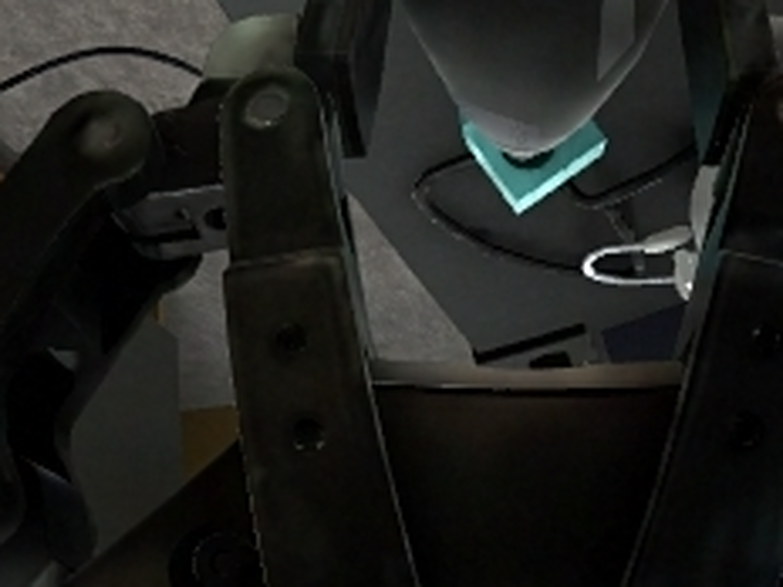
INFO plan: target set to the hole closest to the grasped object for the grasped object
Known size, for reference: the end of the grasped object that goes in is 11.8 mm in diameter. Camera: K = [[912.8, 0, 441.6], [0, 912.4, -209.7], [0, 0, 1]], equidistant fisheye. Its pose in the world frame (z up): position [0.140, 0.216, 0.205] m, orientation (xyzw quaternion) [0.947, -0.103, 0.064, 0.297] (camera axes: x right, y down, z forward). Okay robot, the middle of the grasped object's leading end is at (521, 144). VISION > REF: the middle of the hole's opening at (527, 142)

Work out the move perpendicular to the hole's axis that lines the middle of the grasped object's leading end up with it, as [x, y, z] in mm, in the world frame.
[2.3, 0.7, -1.7]
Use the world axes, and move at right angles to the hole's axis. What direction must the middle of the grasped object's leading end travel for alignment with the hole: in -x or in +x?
+x
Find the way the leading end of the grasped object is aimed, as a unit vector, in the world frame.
[-0.02, -0.94, -0.35]
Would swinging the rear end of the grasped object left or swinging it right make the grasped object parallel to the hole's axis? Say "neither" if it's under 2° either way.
neither
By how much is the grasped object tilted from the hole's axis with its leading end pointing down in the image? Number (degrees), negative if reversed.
1
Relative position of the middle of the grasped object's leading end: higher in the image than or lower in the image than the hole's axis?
Lower
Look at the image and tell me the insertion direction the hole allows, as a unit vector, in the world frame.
[0.00, -0.93, -0.36]
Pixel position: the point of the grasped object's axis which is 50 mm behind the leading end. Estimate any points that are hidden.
(525, 101)
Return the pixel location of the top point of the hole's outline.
(526, 115)
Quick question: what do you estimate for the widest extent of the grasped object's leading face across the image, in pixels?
34 px
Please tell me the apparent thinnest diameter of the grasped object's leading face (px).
32 px
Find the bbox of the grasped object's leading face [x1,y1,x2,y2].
[504, 127, 538, 160]
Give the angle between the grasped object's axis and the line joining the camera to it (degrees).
13°
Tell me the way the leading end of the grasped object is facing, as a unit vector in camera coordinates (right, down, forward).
[0.06, 0.57, 0.82]
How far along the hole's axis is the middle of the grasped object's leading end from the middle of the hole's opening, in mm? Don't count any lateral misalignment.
Unclear from nearly end-on: about 0 to 19 mm. A look from the side would settle it.
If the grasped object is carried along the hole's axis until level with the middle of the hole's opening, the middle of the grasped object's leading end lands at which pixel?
(521, 150)
